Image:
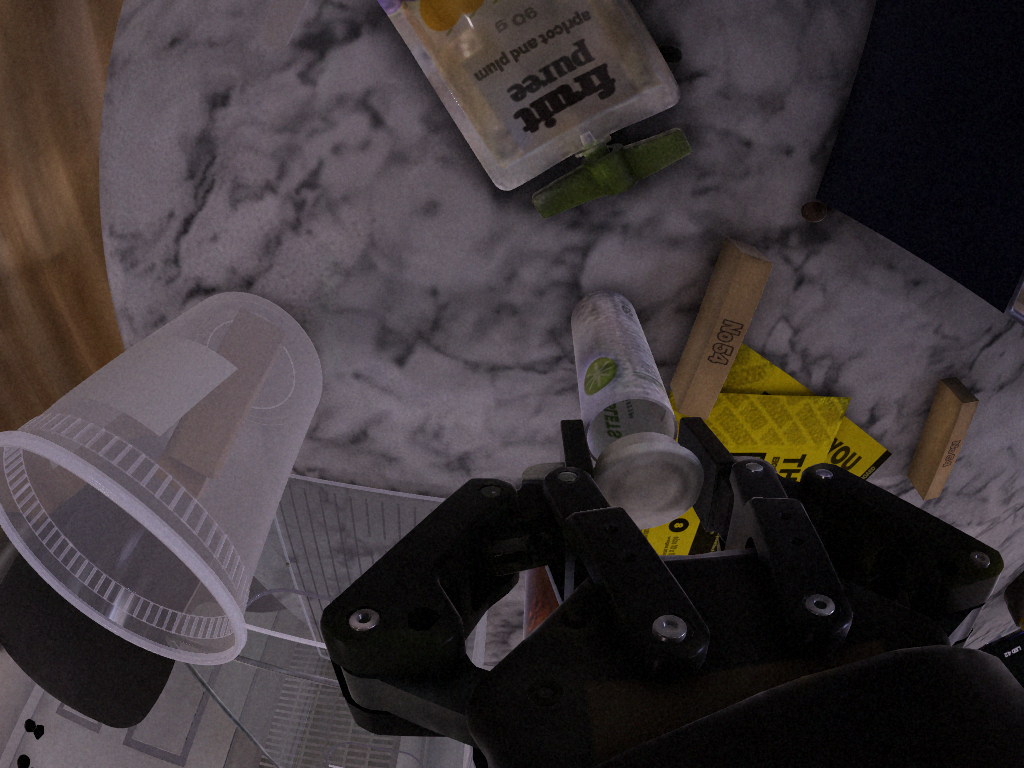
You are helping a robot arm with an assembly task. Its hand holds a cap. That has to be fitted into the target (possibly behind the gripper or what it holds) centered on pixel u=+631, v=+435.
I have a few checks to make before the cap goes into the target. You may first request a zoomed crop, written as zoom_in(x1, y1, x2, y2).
zoom_in(570, 370, 720, 520)
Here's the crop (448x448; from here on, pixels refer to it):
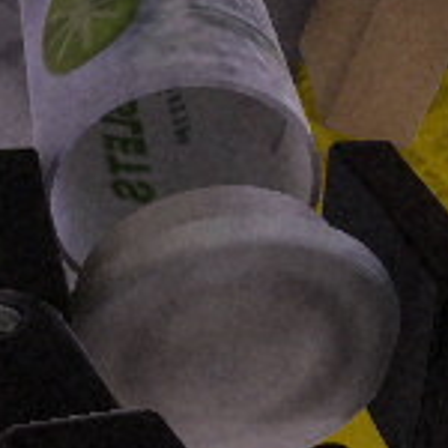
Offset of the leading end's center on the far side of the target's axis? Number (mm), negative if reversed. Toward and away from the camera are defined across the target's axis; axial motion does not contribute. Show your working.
Leading end at (208, 287), target at (182, 196)
Gap along the axis ≈ 11.0 mm
Pushed straight in, it lands at (193, 218)
Its miss has a component of 24.3 px away from the camera
Scale that way ≈ 7.3 px/mm
Offset = 24.3 / 7.3 = 3.3 mm
Answer: +3.3
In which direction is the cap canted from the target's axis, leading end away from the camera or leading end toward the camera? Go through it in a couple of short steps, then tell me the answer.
Leading end at (208, 287)
10 mm back along its center line: (225, 361)
If it were straight, that would be at (223, 357)
The difference has a component of 5.0 px away from the camera
At about 7.28 px/mm, that's 5.0 / 7.28 = 0.7 mm
Its tail end leans asin(0.7 / 10) = 4° that way, so its leading end points toward the camera
Answer: Toward
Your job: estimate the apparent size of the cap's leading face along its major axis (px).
272
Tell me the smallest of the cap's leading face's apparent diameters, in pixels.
186
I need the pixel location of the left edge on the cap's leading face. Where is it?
(76, 318)
